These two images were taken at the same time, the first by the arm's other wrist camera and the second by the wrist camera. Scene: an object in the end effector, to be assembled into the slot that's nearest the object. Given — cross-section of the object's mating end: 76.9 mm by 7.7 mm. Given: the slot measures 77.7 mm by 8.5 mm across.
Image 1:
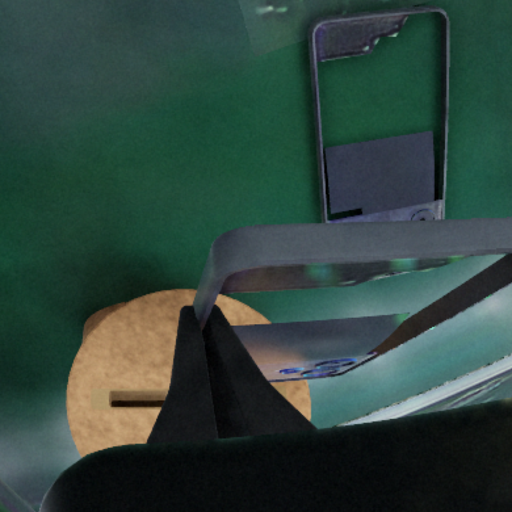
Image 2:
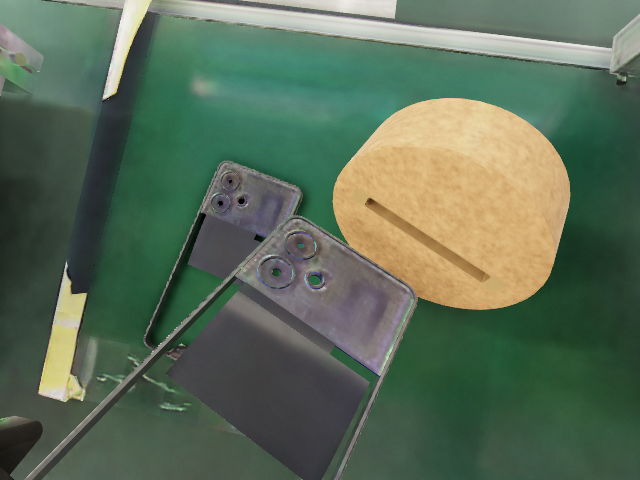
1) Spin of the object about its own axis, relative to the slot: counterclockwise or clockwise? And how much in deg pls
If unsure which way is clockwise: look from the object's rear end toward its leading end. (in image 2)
Counterclockwise, 2°
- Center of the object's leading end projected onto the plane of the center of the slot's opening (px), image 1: [247, 396]
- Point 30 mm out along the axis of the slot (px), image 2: [403, 280]
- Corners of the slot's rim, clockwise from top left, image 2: [368, 196], [491, 277], [482, 282], [363, 205]
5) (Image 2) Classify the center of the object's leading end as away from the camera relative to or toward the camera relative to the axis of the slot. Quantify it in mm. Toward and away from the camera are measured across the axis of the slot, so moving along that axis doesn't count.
Toward, 2.3 mm
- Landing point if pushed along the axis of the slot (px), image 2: [382, 211]
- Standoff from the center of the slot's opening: 32.9 mm
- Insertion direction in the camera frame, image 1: [-0.21, 0.59, 0.78]
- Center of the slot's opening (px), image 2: [425, 239]
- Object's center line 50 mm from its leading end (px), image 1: [283, 353]
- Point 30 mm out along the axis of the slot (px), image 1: [194, 379]
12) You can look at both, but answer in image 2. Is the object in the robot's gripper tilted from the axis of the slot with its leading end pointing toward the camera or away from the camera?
Away
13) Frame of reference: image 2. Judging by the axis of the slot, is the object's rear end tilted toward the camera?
Yes
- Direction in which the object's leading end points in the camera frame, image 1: [-0.22, 0.46, 0.86]
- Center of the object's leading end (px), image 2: [354, 253]
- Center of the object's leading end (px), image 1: [258, 376]
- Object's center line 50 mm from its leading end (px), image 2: [303, 327]
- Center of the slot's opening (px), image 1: [190, 398]
